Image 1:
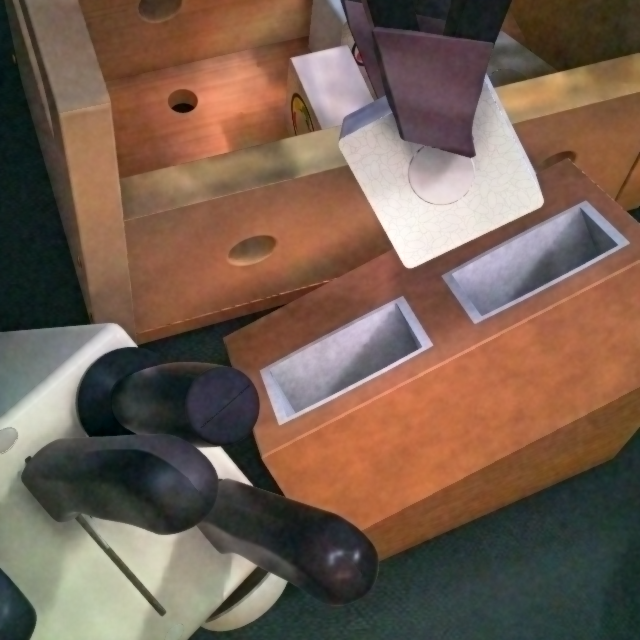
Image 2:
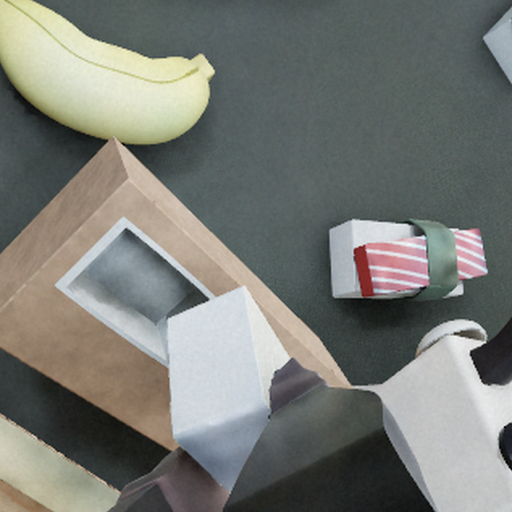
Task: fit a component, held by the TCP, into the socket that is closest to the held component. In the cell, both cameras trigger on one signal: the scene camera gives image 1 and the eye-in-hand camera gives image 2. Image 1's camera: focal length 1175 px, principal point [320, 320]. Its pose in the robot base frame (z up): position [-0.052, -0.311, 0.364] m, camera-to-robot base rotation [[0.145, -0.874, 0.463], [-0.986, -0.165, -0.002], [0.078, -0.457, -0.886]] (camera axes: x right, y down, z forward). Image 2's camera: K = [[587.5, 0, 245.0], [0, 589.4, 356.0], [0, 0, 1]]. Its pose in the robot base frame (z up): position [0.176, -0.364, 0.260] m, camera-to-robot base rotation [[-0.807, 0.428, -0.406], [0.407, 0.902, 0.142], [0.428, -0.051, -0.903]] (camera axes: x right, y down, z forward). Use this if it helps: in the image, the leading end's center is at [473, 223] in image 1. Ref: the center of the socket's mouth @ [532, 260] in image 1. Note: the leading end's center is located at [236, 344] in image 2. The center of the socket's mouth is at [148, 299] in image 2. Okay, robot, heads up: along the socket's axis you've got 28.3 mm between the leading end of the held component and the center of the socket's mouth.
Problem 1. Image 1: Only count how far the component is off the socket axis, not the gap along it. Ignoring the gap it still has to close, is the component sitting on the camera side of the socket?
Yes
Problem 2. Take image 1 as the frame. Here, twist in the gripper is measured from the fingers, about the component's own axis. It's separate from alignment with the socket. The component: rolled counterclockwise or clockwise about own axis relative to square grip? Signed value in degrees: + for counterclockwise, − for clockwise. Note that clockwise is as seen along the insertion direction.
-8.4
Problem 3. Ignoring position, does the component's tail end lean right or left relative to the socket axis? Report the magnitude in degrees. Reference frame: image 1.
4.6° left
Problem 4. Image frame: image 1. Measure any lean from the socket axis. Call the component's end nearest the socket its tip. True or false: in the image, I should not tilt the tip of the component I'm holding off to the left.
False
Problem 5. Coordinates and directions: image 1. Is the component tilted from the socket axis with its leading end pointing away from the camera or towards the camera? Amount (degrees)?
13.1° towards
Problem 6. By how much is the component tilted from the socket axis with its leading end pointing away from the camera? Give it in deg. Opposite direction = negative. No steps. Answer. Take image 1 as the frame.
-13.1
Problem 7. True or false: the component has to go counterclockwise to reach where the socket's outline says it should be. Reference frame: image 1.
True.
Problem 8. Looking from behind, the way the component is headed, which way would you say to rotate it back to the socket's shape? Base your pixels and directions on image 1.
Counterclockwise.
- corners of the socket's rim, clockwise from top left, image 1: [451, 273], [579, 206], [619, 245], [482, 317]
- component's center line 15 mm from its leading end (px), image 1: [447, 172]
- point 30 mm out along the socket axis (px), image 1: [497, 172]
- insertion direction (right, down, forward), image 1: [0.40, 0.74, 0.54]
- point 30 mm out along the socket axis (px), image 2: [165, 357]
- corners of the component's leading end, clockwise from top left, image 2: [166, 316], [243, 282], [297, 370], [230, 396]
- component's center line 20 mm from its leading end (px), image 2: [245, 403]
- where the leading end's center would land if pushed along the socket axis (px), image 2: [211, 293]
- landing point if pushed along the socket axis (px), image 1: [508, 307]
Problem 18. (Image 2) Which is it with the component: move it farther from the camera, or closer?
Move it closer to the camera, 5.8 mm.
